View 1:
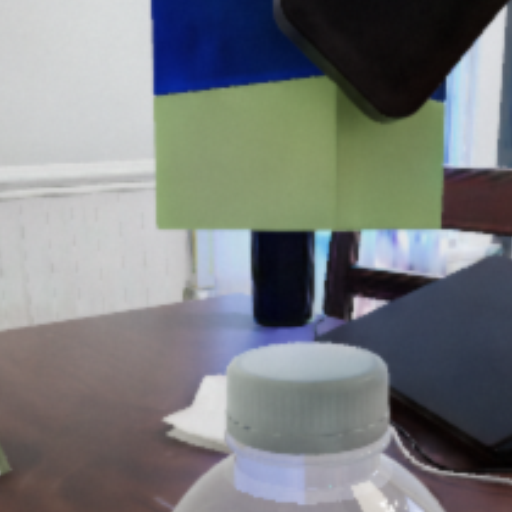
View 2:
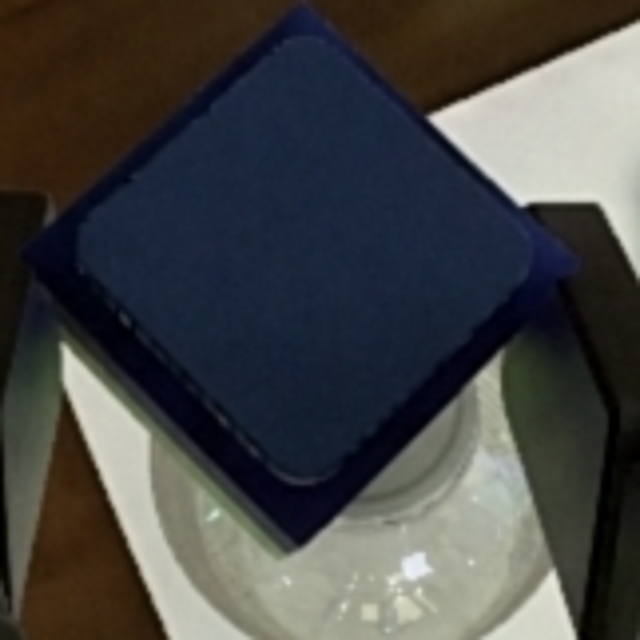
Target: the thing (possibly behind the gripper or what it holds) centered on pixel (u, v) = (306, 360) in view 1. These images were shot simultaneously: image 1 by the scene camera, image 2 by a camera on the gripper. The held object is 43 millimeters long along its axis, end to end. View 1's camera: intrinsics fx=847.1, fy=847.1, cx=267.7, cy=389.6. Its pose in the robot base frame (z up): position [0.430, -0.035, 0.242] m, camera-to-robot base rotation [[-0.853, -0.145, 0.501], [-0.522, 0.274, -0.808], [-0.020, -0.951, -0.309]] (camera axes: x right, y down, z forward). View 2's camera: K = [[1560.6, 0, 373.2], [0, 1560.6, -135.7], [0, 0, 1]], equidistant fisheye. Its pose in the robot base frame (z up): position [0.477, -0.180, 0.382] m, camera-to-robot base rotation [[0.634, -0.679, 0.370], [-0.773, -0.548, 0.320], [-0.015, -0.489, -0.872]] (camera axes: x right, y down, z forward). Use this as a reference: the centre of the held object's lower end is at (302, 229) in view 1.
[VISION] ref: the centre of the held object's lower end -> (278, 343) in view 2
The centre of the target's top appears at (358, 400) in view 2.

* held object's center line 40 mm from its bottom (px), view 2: (302, 258)
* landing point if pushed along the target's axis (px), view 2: (293, 383)
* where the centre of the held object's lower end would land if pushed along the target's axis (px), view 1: (303, 373)
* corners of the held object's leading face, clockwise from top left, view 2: (56, 336), (279, 133), (497, 344), (278, 562)
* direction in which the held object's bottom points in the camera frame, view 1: [0.00, 0.98, 0.19]
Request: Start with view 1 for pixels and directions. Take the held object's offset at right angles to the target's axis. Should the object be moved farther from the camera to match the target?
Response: Yes
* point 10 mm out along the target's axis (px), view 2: (355, 385)
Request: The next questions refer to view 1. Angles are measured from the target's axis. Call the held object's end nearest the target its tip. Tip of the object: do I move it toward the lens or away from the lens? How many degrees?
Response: Away from the lens, 7.1°
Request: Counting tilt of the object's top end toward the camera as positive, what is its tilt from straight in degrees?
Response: -7.1°
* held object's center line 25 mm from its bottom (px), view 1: (303, 58)
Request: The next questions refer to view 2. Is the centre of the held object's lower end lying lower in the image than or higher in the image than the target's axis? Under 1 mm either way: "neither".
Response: higher
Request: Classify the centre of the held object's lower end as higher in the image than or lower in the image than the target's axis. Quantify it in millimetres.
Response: higher, 2.0 mm
